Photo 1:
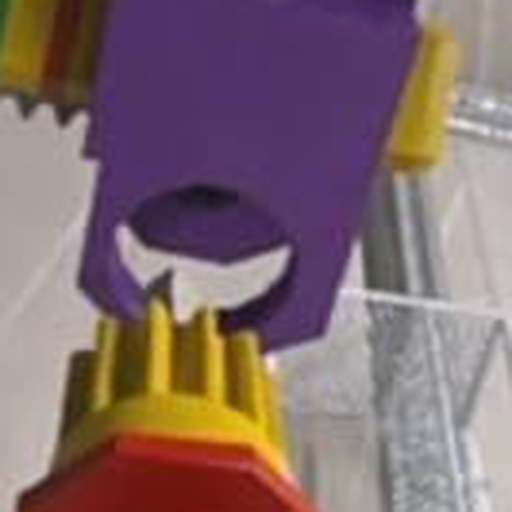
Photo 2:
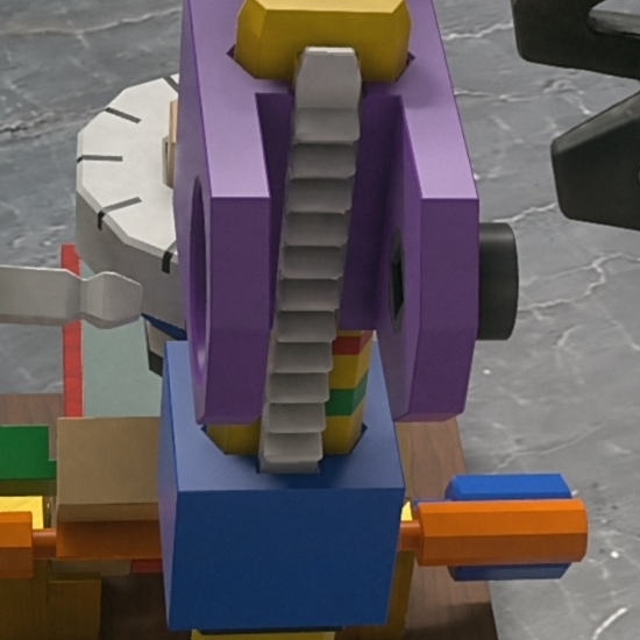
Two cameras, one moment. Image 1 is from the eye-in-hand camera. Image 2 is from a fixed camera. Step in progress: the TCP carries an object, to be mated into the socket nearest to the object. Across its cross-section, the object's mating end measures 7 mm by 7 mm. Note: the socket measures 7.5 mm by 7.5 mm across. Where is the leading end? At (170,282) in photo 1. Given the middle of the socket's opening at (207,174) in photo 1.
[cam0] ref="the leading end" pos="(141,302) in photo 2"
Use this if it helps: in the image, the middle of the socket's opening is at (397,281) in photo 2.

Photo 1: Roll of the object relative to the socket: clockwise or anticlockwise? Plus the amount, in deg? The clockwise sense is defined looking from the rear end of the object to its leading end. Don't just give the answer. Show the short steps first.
Across its leading end, its midline runs from (156,291) to (184,273)
Matched to the socket, that would run from (158,293) to (182,271)
So it's rolled about 9° clockwise
=> clockwise, 9 deg
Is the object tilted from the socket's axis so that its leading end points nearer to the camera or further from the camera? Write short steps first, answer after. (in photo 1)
Leading end at (170,282)
30 mm back along its center line: (168,427)
If it were straight, that would be at (154,432)
The difference has a component of 5.7 px nearer to the camera
At about 6.3 px/mm, that's 5.7 / 6.3 = 0.9 mm
Its rear end leans asin(0.9 / 30) = 2° that way, so its leading end points further from the camera
=> further
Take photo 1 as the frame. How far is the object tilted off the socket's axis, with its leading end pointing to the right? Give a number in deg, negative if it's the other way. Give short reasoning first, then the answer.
Leading end at (170,282)
30 mm back along its center line: (168,427)
If it were straight, that would be at (154,432)
The difference has a component of 14.3 px to the right
At about 8.22 px/mm, that's 14.3 / 8.22 = 1.7 mm
Its rear end leans asin(1.7 / 30) = 3° that way, so its leading end points to the left
=> -3
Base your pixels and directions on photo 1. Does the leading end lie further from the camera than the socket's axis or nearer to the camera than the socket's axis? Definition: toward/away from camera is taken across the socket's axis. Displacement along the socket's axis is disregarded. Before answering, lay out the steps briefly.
Photo 1: leading end at (170,282), socket at (207,174)
Photo 2: leading end at (141,302), socket at (397,281)
Let g be the gap along the axis, d the offset away from photo 1's camera, and s the offset to the right in photo 1
s ≈ -4.6 mm
In photo 1 it looks 16.4 mm out along the axis: 0.51 g + 0.86 d + 0.02 s = 16.4
In photo 2 it looks 35.9 mm out along the axis: 0.99 g - 0.13 d - 0.08 s = 35.9
Solving: g = 35.6 mm, d = -2.0 mm
=> nearer
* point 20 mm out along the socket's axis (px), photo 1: (203,236)
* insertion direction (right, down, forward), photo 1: [0.09, -0.39, 0.92]
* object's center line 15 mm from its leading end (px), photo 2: (31,296)
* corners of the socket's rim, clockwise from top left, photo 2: (399,246), (402,298), (394,315), (391,264)
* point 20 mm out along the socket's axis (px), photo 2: (255,281)
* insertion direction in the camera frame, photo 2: [0.97, -0.01, 0.23]
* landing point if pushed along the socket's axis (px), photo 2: (393,301)
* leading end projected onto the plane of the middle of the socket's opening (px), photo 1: (183,163)
